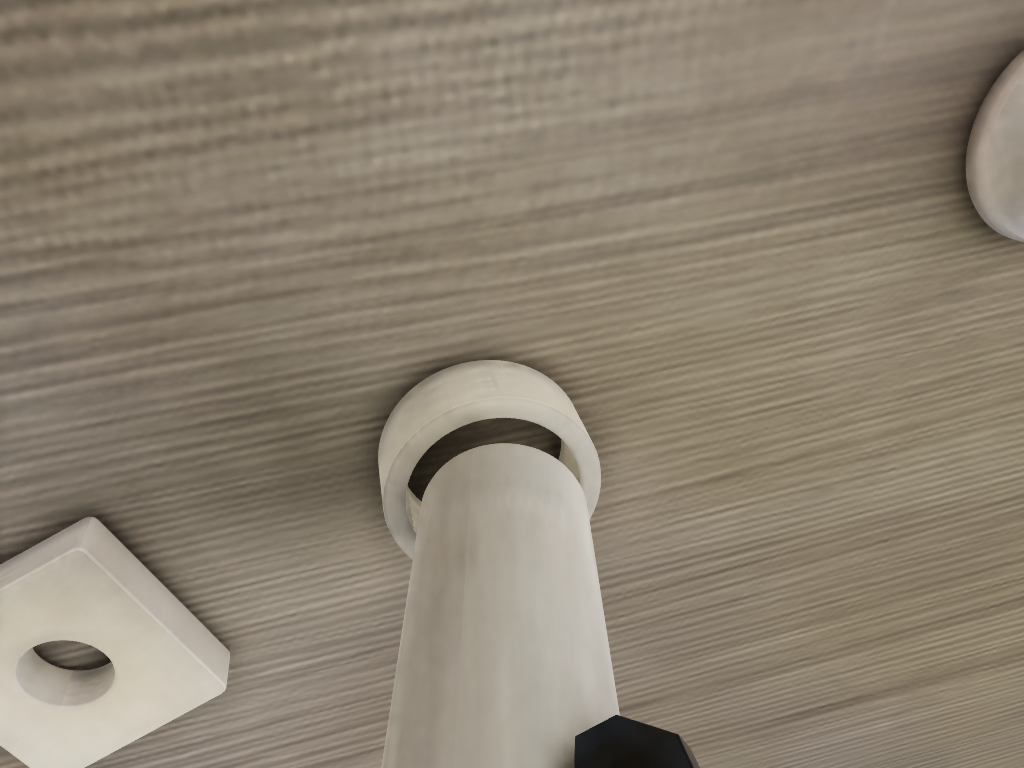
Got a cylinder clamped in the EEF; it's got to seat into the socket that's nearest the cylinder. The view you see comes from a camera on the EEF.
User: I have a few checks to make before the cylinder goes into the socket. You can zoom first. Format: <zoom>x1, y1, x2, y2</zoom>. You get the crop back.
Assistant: <zoom>260, 188, 840, 768</zoom>
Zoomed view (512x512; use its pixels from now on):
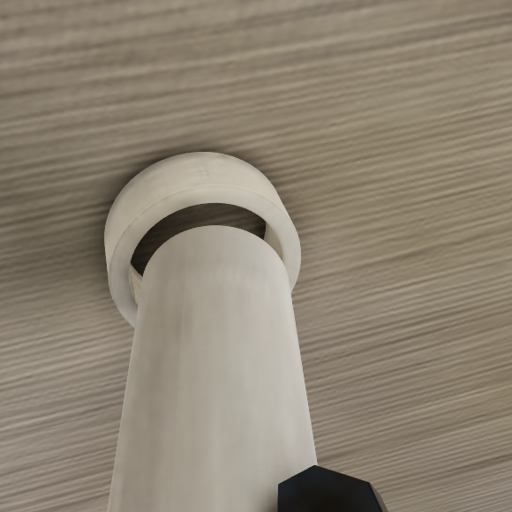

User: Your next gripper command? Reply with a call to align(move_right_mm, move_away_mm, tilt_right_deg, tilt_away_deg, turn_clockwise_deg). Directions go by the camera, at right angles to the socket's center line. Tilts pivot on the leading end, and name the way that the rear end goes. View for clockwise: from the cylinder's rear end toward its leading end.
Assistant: align(-0.7, 1.4, 10, 5, 0)
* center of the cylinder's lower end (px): x=215, y=286
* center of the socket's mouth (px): x=207, y=271
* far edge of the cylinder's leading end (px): x=231, y=343
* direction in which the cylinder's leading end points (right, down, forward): [-0.01, -0.44, 0.90]
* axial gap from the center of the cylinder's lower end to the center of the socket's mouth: 0.0074 m
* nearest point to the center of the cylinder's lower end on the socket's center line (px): x=213, y=292
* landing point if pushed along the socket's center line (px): x=208, y=265
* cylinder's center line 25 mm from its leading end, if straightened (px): x=241, y=372
